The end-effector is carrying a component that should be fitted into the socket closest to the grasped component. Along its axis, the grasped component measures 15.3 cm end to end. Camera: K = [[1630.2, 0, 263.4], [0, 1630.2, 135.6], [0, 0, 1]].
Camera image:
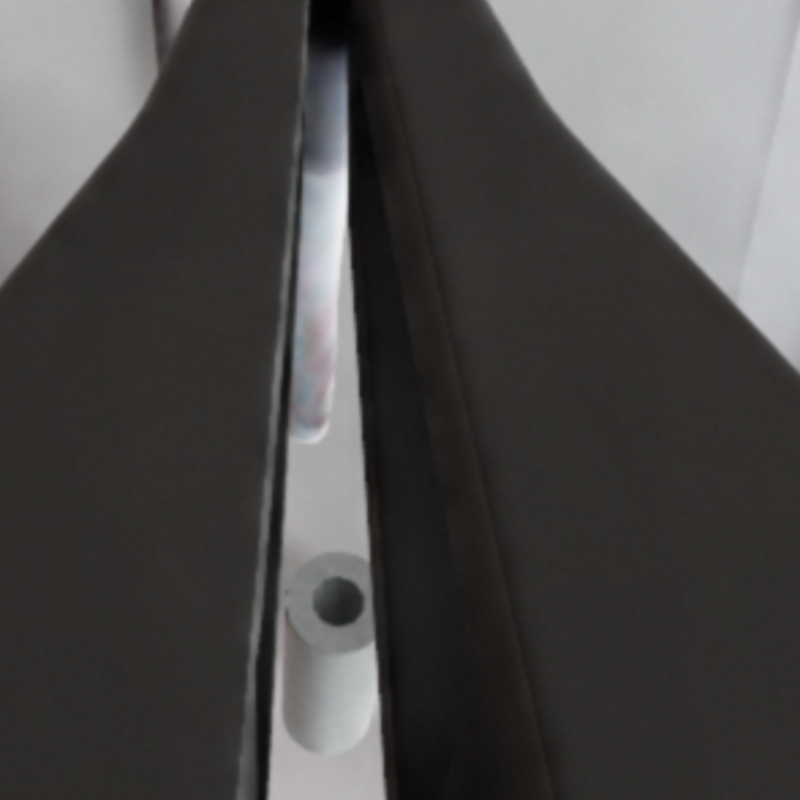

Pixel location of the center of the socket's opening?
(338, 601)
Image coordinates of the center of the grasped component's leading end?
(306, 423)
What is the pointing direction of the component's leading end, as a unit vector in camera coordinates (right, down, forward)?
[0.01, 0.59, 0.81]
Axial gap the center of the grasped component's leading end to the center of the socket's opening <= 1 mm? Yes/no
no
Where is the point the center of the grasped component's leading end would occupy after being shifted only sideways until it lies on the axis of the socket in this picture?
(352, 477)
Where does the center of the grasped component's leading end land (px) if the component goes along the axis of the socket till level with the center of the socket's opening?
(299, 554)
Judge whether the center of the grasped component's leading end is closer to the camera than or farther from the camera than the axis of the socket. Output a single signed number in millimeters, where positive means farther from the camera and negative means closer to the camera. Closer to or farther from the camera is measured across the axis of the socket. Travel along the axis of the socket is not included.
6
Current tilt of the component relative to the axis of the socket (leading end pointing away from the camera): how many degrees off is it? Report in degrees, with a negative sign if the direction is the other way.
0
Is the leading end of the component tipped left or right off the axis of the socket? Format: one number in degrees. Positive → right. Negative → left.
1
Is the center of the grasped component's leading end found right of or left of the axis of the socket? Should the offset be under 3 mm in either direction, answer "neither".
left
